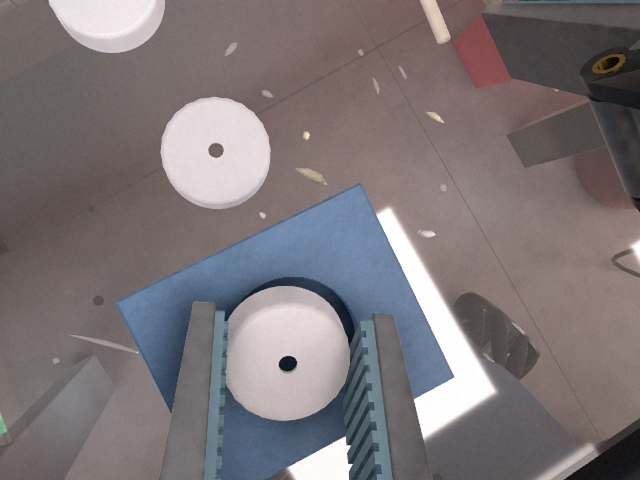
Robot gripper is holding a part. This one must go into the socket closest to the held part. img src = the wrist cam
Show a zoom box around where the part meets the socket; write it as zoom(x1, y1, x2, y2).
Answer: zoom(120, 190, 410, 480)
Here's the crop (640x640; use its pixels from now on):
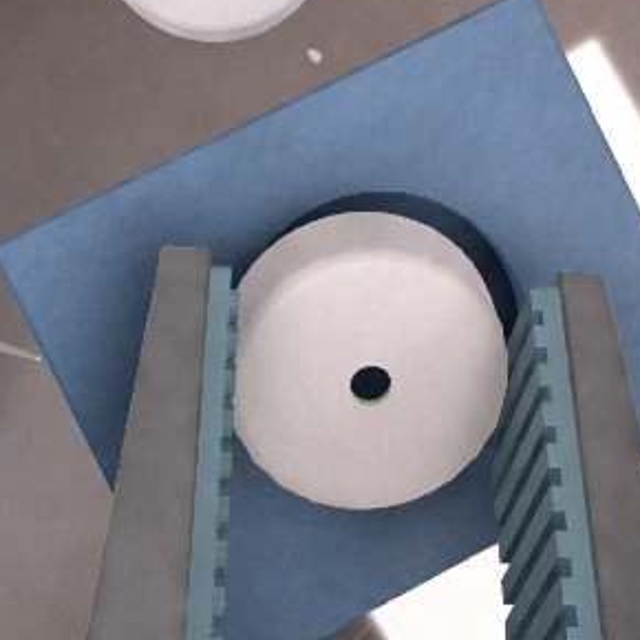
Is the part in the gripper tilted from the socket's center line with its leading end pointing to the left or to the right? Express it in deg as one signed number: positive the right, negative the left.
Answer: -1
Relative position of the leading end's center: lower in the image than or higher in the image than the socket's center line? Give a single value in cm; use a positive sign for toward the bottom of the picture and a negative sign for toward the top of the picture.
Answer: -0.09
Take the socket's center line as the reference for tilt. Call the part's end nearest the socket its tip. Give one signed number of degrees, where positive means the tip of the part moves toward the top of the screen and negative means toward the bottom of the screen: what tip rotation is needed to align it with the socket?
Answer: -14
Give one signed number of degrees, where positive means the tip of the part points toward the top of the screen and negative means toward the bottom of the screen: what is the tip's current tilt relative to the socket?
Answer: 14
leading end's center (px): [361, 342]
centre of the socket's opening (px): [382, 342]
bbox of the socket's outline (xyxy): [229, 191, 530, 494]
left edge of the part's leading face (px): [223, 345]
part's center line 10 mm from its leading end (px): [369, 379]
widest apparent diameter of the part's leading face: 274 px
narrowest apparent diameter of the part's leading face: 252 px
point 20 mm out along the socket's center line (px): [399, 370]
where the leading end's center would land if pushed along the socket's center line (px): [357, 335]
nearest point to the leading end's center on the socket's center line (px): [386, 349]
